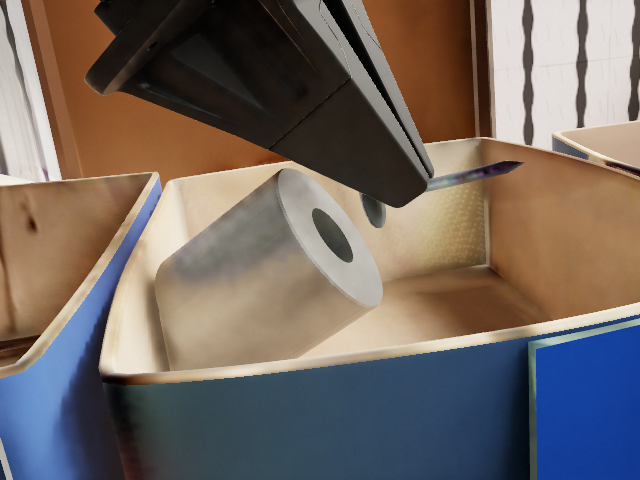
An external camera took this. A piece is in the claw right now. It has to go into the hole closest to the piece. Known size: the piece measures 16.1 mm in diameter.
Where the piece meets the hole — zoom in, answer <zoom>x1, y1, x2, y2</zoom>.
<zoom>190, 10, 540, 360</zoom>
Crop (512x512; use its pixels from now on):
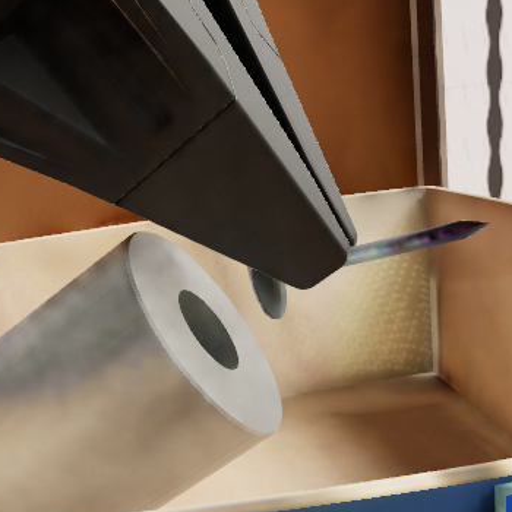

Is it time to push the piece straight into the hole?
No. Tilt the piece's tail end 20.5° toward the top of the picture and 7.5° further from the camera, pivoting on its leading end. Move the piece 2.3 mm toward the bottom of the picture and 2.8 mm nearer to the camera. Then guide it straight in.
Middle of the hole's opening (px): x=209, y=329
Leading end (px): x=259, y=277
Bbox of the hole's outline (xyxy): [178, 289, 238, 369]
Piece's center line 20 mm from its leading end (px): x=367, y=250
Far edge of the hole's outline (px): x=220, y=320
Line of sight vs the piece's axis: 69.5°
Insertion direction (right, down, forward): [-0.77, 0.55, 0.33]
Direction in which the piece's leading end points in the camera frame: [-0.88, 0.20, 0.42]
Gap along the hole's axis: 12.5 mm
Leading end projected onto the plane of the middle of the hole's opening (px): x=205, y=316
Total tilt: 21.8°
